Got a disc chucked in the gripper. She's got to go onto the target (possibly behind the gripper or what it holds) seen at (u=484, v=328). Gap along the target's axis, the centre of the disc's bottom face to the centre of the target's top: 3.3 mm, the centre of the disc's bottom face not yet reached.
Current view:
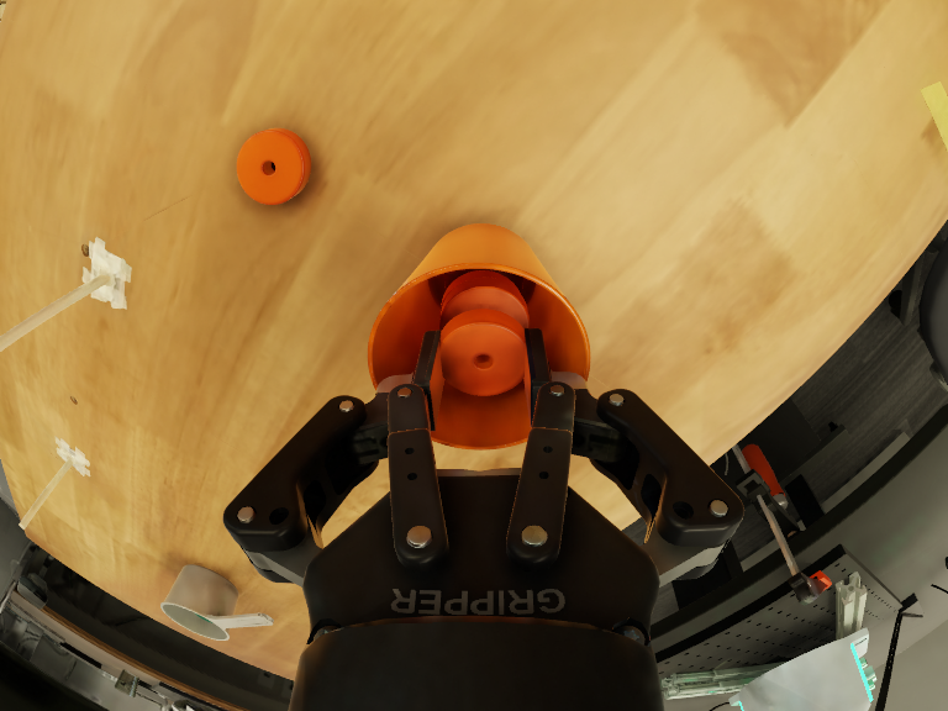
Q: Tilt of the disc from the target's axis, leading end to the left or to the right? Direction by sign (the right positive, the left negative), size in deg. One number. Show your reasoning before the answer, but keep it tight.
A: Leading end at [483, 346]
10 mm back along its center line: [483, 362]
If it were straight, that would be at [483, 360]
The difference has a component of 0.2 px to the right
At about 2.59 px/mm, that's 0.2 / 2.59 = 0.1 mm
Its rear end leans asin(0.1 / 10) = 1° that way, so its leading end points to the left
Answer: -1

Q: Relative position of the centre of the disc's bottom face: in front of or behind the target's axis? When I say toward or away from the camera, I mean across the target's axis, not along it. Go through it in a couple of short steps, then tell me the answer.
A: Leading end at [483, 346], target at [484, 328]
Gap along the axis ≈ 3.3 mm
Pushed straight on, it lands at [483, 342]
Its miss has a component of 14.2 px away from the viewer
Scale that way ≈ 2.12 px/mm
Offset = 14.2 / 2.12 = 6.7 mm
Answer: Behind

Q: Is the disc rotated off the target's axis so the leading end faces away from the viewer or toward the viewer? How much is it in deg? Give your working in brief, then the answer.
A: If it were straight, the disc would be seen about 32° from end-on
It's seen about 37° from end-on
Its rear end leans 37 - 32 = 5° away from the viewer, so its leading end points toward the viewer
Answer: 5° toward
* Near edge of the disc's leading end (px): [484, 307]
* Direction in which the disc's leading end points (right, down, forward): [0.02, -0.62, 0.78]
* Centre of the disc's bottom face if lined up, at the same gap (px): [484, 332]
